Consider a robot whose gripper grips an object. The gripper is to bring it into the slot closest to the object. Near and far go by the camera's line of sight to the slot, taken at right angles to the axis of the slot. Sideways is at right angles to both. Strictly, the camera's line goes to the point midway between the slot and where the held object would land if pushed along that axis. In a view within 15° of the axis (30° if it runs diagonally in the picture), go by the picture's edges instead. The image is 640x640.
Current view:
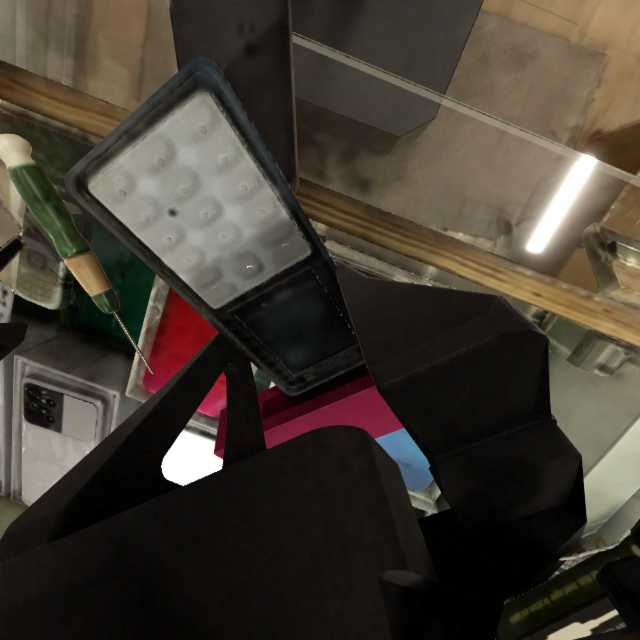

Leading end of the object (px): (335, 372)
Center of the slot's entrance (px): (312, 389)
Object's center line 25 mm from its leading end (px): (308, 340)
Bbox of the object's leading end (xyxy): [291, 346, 385, 398]
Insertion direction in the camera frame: [0.47, 0.65, 0.59]
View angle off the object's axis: 43.8°
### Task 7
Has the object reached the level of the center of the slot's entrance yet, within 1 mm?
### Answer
Yes
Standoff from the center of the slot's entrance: 0.06 cm
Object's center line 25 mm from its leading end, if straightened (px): (309, 339)
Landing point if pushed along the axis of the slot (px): (336, 373)
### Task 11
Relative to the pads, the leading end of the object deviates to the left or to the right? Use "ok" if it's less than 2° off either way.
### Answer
ok
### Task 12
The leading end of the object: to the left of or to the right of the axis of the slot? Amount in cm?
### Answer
1.30 cm right
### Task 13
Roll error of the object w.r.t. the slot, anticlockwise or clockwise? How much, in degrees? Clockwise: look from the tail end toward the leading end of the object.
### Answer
1.3° anticlockwise
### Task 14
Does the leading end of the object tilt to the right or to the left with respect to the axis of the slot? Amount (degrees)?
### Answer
1.1° right
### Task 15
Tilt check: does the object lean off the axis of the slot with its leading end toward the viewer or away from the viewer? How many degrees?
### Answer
0.0°
